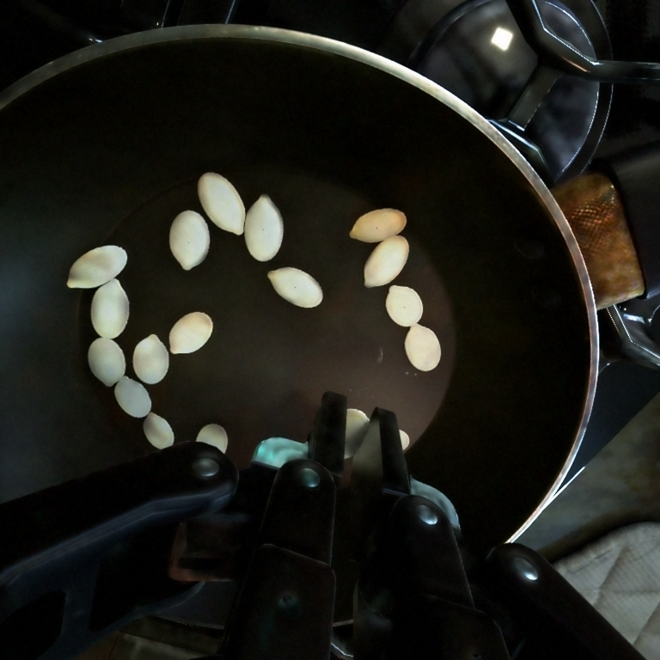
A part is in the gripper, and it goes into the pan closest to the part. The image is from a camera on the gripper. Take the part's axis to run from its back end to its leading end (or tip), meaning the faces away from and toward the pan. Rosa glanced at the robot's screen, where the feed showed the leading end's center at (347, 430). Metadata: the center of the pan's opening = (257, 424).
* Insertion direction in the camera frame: [-0.01, -0.43, 0.90]
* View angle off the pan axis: 38°
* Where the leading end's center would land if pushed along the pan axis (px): (347, 424)
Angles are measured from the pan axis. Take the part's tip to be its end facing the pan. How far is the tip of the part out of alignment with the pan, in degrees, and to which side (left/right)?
9 degrees, right
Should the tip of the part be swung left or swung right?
It should be swung left.
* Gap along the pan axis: 2.8 mm
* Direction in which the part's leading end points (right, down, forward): [0.15, -0.55, 0.82]
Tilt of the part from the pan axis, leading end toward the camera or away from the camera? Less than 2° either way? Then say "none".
Toward
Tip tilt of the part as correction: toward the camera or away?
As correction, the tip should be tilted 9° away from the camera.
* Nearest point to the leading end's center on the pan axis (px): (256, 430)
